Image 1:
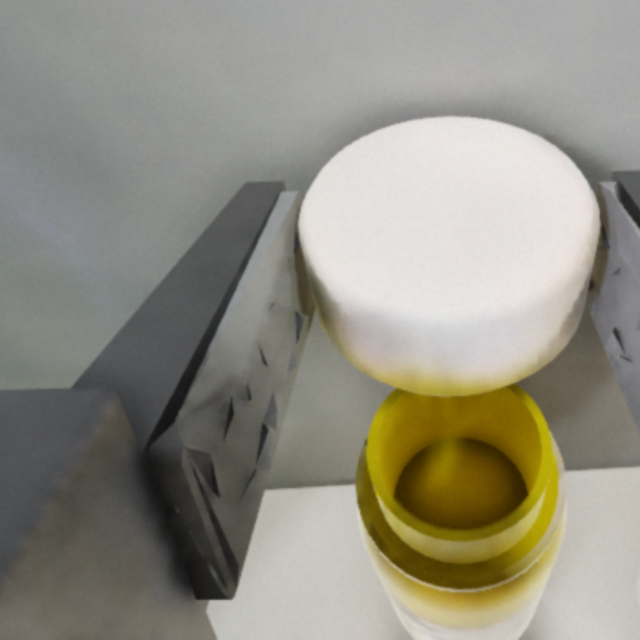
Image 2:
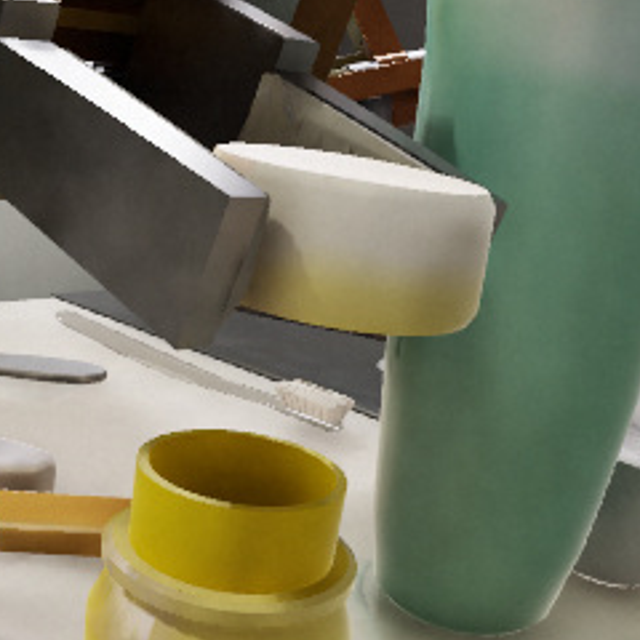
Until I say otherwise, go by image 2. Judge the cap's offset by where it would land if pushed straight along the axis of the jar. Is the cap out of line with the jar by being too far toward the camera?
Yes
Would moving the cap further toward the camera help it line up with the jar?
No
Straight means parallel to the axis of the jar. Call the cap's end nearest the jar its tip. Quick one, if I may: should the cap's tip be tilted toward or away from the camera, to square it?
Toward
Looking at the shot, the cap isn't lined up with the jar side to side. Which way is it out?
Right
